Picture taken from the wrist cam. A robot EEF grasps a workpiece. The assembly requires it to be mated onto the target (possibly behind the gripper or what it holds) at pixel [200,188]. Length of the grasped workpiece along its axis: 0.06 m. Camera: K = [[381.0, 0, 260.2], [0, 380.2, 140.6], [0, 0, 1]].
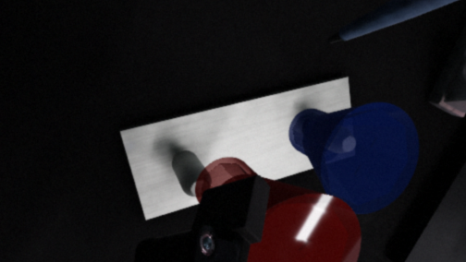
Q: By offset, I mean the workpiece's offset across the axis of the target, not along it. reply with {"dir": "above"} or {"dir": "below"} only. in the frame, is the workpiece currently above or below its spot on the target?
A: {"dir": "above"}
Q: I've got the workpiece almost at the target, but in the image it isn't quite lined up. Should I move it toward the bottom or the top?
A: bottom
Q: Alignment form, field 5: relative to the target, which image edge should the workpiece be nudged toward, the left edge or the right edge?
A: Left edge
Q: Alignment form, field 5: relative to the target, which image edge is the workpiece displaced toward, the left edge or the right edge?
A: Right edge
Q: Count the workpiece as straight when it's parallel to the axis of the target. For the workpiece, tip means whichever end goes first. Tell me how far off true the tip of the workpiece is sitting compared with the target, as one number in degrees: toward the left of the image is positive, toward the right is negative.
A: 6°
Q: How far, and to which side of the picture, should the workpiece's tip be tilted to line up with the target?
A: 6° to the right
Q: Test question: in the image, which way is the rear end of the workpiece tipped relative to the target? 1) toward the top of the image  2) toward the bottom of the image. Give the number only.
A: 2
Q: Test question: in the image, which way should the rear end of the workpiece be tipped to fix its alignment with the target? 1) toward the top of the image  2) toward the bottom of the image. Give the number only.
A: 1
